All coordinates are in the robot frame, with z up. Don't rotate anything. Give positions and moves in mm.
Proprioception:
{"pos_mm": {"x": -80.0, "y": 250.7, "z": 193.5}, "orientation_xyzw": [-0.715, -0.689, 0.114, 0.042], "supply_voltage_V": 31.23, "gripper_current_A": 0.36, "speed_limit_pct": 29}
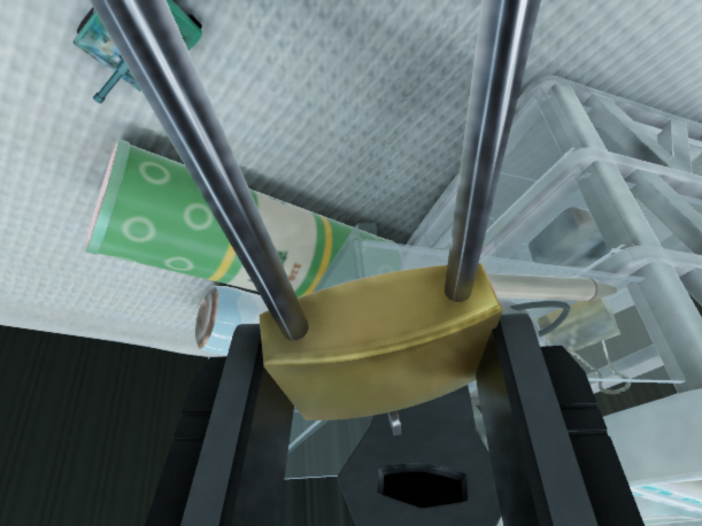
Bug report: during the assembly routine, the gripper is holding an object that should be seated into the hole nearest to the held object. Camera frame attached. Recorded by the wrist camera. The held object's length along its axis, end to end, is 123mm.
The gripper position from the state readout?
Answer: {"x": -80.0, "y": 250.7, "z": 193.5}
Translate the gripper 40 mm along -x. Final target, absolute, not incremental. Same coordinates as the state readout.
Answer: {"x": -120.0, "y": 250.7, "z": 193.5}
